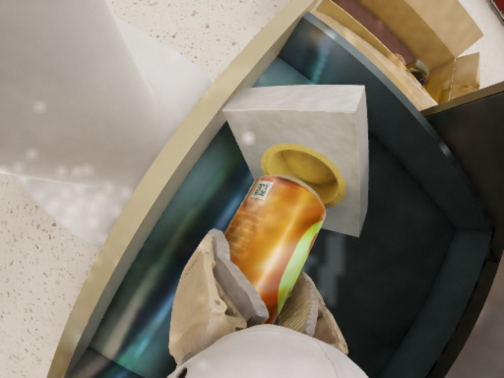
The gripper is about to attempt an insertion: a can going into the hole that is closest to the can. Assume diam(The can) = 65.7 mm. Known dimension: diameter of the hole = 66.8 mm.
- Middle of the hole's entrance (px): (301, 179)
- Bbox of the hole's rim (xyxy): [267, 149, 338, 204]
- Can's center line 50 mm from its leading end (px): (266, 244)
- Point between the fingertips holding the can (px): (256, 257)
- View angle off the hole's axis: 53.1°
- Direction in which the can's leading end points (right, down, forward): [0.47, -0.82, 0.32]
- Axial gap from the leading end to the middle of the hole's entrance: 14.5 mm
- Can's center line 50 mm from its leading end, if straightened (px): (266, 240)
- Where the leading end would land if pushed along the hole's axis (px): (300, 178)
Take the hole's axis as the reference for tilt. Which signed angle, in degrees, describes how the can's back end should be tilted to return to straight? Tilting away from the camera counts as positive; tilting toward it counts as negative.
-10.8°
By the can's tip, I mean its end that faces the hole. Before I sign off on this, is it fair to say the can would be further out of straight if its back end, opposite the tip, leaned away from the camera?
Yes
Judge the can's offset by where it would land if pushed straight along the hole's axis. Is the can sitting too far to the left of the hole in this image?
Yes
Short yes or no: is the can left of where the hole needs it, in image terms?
Yes
